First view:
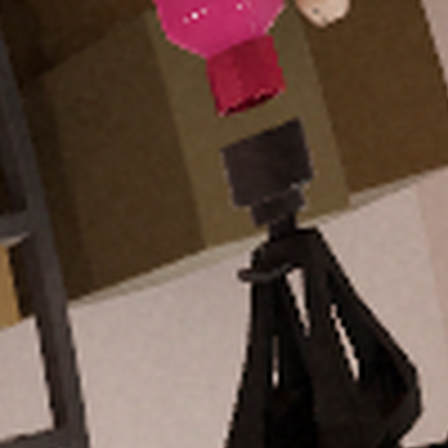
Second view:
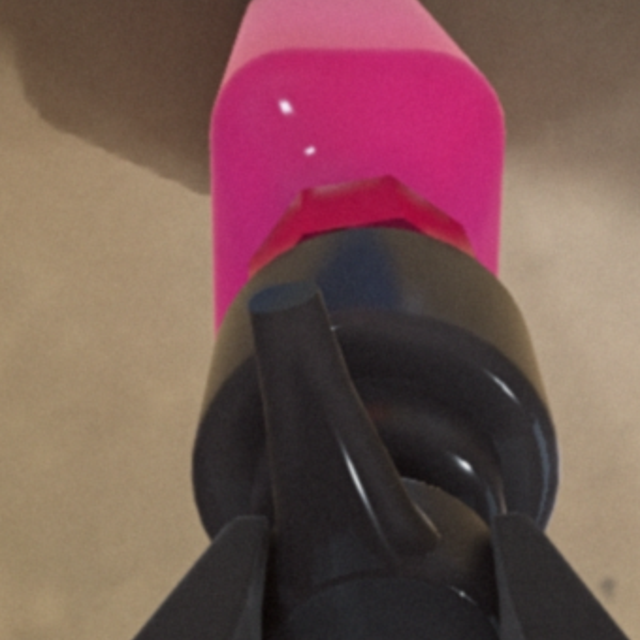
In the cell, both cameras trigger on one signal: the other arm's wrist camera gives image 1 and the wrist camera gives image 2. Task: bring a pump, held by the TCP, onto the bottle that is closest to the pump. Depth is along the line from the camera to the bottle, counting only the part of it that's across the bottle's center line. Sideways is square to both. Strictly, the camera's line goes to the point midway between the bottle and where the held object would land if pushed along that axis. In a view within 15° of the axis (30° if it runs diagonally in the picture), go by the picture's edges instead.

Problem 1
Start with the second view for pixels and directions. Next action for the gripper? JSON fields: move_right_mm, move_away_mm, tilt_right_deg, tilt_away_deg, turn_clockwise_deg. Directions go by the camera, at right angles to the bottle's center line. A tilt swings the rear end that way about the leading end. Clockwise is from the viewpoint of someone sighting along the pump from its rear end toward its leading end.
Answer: {"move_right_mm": 0.6, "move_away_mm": -0.3, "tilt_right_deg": 3, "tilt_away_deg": -4, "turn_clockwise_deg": 0}
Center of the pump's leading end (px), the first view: (260, 133)
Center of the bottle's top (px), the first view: (252, 102)
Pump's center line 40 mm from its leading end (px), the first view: (286, 244)
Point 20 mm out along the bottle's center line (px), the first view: (267, 157)
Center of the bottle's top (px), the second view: (372, 337)
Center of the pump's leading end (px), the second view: (373, 378)
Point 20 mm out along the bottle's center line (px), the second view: (383, 407)
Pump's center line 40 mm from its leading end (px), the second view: (380, 602)
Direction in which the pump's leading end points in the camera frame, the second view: [-0.03, -0.40, 0.92]
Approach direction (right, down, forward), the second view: [-0.07, -0.32, 0.94]
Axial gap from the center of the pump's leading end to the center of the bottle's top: 11 mm
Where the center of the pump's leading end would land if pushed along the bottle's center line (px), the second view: (367, 340)
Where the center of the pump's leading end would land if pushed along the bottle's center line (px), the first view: (251, 103)

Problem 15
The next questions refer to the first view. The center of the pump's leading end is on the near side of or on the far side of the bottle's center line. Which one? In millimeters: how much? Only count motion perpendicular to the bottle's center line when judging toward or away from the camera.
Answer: Far side, 1 mm

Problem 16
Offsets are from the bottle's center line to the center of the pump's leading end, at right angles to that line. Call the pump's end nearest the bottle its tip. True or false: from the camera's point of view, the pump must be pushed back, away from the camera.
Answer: False

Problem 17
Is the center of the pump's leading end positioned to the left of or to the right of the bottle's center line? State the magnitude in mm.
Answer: 0 mm
